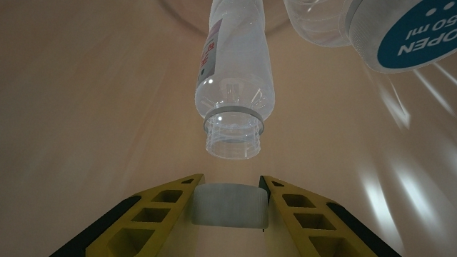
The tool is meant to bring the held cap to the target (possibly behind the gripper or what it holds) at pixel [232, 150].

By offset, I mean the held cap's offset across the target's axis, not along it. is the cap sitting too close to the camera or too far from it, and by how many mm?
too far from the camera, 5.3 mm
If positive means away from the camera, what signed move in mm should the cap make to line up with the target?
-5.3 mm
